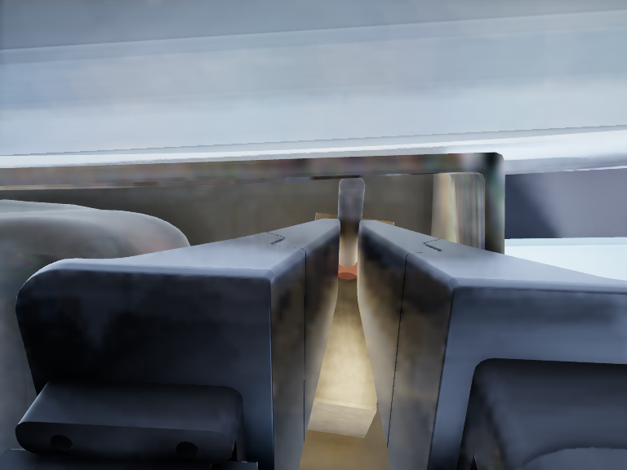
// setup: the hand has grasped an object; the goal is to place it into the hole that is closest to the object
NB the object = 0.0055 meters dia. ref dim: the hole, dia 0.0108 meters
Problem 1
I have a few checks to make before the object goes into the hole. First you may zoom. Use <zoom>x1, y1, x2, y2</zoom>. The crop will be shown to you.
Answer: <zoom>280, 200, 400, 320</zoom>
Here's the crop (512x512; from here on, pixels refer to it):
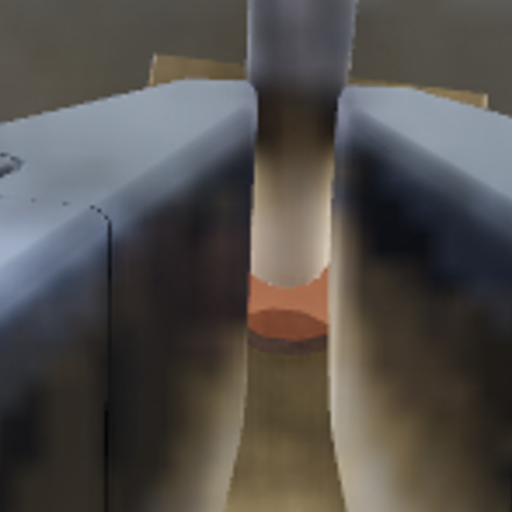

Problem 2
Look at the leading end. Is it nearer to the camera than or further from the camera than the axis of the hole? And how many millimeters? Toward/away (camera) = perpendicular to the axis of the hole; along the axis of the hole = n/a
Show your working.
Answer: Leading end at (285, 252), hole at (291, 258)
Gap along the axis ≈ 2.1 mm
Pushed straight in, it lands at (284, 266)
Its miss has a component of 8.6 px nearer to the camera
Scale that way ≈ 14.64 px/mm
Offset = 8.6 / 14.64 = 0.6 mm
Answer: 0.6 mm nearer

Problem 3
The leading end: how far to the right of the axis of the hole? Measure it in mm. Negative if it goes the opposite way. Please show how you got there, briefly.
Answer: Leading end at (285, 252), hole at (291, 258)
Gap along the axis ≈ 2.1 mm
Pushed straight in, it lands at (284, 266)
Its miss has a component of 6.1 px to the left
Scale that way ≈ 16.21 px/mm
Offset = 6.1 / 16.21 = 0.4 mm
Answer: -0.4

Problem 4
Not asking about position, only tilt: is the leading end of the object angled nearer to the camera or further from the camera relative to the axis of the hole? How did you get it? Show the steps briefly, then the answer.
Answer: If it were straight, the object would be seen about 26° from end-on
It's seen about 29° from end-on
Its rear end leans 29 - 26 = 3° further from the camera, so its leading end points nearer to the camera
Answer: Nearer

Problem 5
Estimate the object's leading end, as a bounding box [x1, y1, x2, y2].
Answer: [240, 213, 330, 291]

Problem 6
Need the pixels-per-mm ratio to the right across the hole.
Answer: 16.2

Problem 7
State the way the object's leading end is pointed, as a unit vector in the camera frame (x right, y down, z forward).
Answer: [0.02, 0.52, 0.85]

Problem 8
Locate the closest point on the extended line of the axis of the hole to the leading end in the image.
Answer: (292, 244)
